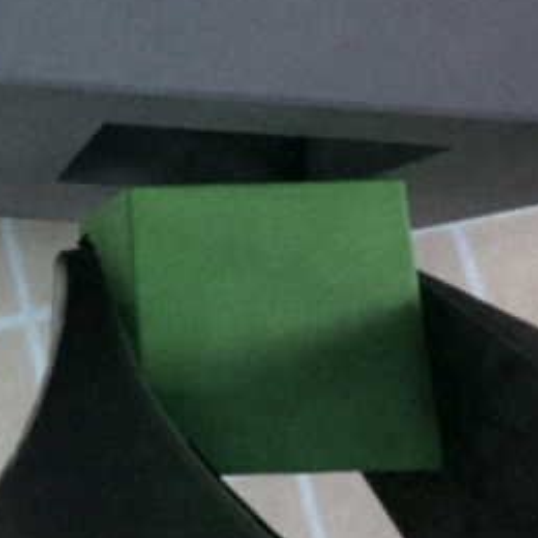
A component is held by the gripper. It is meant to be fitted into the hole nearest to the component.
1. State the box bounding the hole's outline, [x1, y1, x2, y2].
[53, 121, 458, 200]
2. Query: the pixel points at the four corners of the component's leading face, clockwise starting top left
[77, 222], [123, 184], [406, 177], [289, 217]
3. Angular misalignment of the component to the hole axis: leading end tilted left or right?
Left
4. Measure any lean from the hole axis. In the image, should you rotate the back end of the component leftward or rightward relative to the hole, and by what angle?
Leftward, 6°
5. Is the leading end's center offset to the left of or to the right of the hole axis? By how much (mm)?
Left, 0.1 mm
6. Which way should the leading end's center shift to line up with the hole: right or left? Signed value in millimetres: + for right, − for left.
0.1
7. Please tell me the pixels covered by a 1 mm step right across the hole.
7.8
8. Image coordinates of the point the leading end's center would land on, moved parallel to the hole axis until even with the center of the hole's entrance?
[218, 177]
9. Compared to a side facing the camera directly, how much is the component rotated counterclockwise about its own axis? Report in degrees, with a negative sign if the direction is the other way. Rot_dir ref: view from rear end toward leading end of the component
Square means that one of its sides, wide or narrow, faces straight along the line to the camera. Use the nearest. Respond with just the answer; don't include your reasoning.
-19
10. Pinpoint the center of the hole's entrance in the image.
[219, 167]
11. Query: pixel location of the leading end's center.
[218, 203]
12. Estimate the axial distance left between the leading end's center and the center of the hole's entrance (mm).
3.7 mm
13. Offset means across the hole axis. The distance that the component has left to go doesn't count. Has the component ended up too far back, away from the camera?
Yes
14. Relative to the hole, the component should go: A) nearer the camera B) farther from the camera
A
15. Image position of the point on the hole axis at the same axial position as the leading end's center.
[219, 194]
